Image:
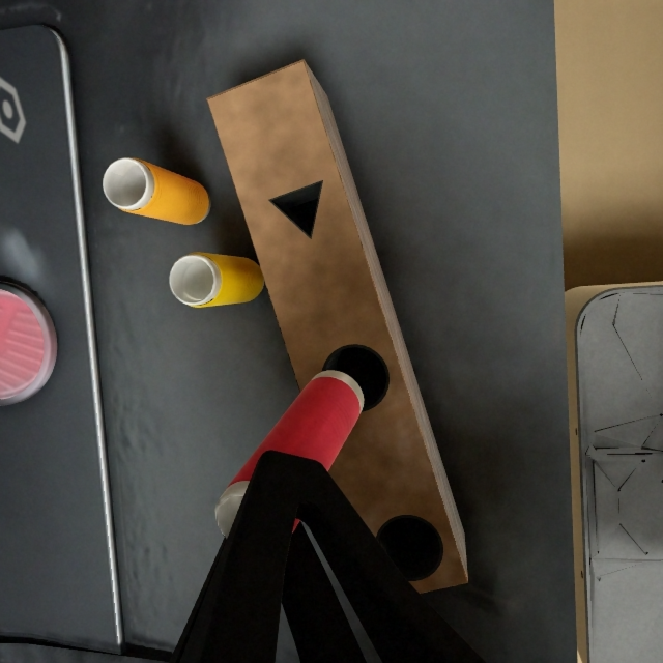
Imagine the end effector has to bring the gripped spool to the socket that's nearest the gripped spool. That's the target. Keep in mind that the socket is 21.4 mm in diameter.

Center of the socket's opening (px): (355, 378)
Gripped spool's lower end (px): (336, 395)
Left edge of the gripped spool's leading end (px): (308, 392)
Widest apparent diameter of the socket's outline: 63 px
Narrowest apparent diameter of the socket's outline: 61 px
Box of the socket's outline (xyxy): [324, 347, 386, 409]
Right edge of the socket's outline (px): (386, 379)
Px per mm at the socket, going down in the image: 2.9
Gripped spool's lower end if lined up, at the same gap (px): (338, 396)
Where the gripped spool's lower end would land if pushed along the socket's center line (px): (353, 377)
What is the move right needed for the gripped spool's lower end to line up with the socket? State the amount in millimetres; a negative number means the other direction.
1
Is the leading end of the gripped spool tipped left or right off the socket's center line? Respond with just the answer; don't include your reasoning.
Right
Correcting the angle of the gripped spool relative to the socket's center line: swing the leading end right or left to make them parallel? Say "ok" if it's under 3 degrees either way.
Left
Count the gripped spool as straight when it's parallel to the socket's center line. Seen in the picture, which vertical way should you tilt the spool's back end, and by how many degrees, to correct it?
Up, 18°
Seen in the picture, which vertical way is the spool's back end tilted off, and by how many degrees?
Down, 18°
